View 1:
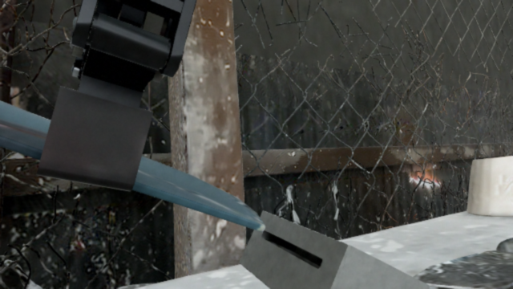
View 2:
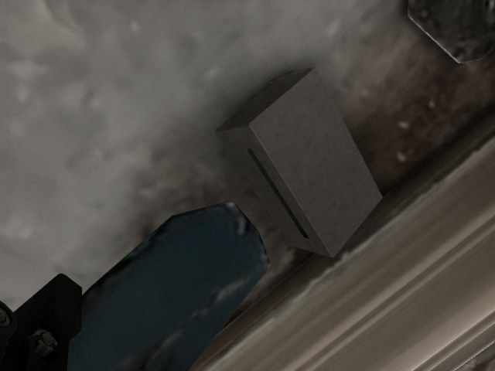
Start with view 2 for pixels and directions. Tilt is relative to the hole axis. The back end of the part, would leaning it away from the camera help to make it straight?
No
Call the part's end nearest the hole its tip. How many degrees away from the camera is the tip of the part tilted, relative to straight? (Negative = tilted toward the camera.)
-5°
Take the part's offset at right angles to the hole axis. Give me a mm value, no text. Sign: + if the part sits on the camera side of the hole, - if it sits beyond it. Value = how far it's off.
6.3
